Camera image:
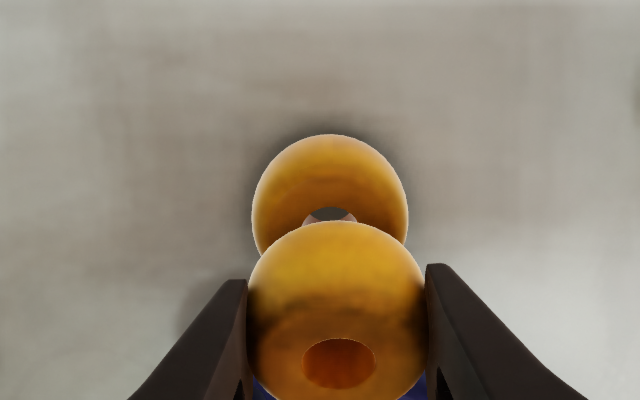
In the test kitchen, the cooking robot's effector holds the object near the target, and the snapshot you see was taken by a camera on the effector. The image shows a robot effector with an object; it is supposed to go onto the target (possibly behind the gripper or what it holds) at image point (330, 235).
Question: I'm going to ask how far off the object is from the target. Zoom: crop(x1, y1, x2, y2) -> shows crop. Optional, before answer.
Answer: crop(220, 110, 510, 400)
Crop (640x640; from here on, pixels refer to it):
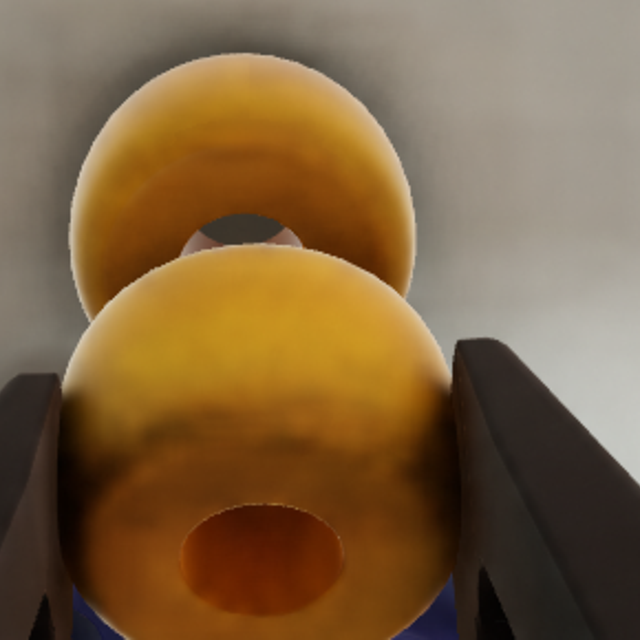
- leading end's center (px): (255, 370)
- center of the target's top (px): (243, 276)
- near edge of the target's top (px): (237, 125)
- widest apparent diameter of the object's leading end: 351 px
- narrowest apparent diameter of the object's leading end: 262 px
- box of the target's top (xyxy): [86, 128, 401, 415]
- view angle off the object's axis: 42°
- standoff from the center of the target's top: 11 mm
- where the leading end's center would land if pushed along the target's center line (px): (252, 309)
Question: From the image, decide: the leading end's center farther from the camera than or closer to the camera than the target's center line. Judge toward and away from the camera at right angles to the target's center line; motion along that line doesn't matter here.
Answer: farther
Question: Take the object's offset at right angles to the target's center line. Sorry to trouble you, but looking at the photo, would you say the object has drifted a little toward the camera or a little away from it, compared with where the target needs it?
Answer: away
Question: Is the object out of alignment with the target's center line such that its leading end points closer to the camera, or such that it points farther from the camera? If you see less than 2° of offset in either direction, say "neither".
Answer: closer
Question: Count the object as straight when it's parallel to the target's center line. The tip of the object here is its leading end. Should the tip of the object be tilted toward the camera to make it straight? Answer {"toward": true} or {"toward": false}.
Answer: {"toward": false}
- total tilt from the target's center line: 14°
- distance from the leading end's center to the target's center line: 3 mm
